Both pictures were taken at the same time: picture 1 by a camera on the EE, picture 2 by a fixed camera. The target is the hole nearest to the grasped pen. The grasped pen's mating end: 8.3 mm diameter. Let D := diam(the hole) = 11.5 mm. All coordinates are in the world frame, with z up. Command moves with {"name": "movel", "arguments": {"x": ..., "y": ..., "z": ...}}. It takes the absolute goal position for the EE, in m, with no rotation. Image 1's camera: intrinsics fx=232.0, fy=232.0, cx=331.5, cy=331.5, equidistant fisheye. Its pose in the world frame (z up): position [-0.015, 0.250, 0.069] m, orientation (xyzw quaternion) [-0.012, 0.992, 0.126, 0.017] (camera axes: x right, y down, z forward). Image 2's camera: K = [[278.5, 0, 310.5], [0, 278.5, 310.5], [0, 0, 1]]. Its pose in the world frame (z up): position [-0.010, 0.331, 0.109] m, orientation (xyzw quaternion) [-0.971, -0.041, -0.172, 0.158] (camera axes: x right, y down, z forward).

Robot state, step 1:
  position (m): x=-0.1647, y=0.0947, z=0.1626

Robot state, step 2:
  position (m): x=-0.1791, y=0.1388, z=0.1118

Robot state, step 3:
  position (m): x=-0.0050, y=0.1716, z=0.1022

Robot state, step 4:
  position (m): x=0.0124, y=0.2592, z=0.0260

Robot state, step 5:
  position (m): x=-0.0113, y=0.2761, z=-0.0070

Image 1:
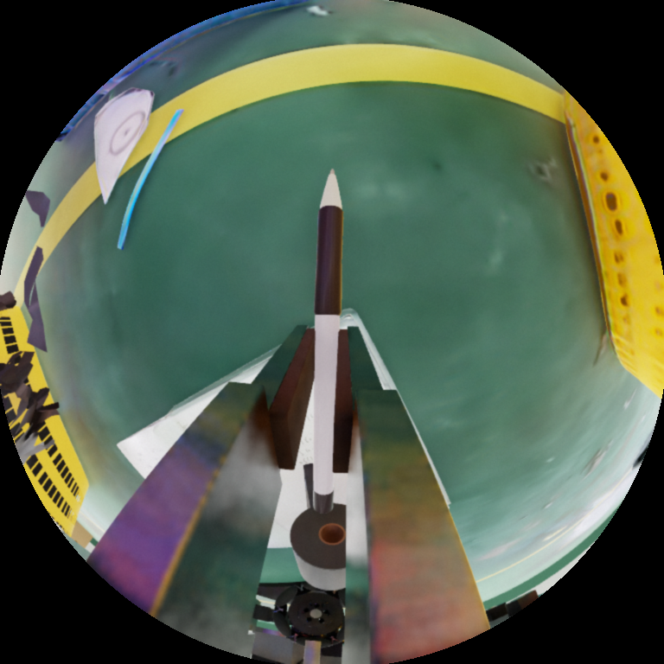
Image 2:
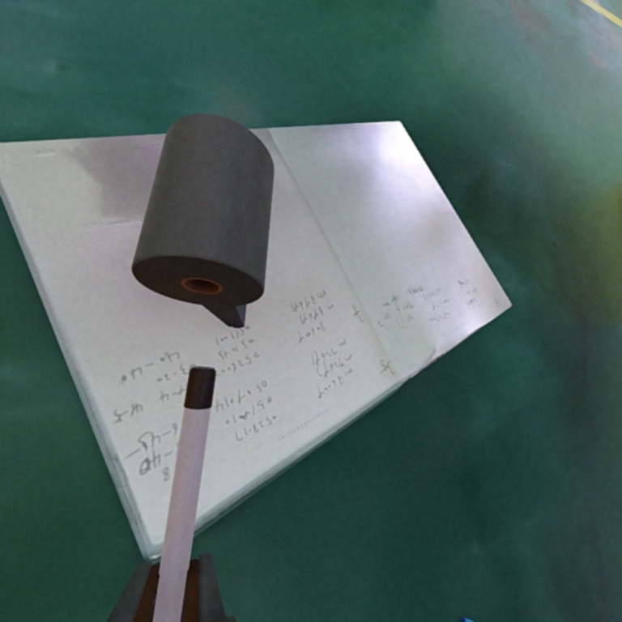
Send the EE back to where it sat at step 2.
{"name": "movel", "arguments": {"x": -0.1791, "y": 0.1388, "z": 0.1118}}
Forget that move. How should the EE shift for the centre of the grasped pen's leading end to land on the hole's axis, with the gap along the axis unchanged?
{"name": "movel", "arguments": {"x": -0.0156, "y": 0.2761, "z": -0.0075}}
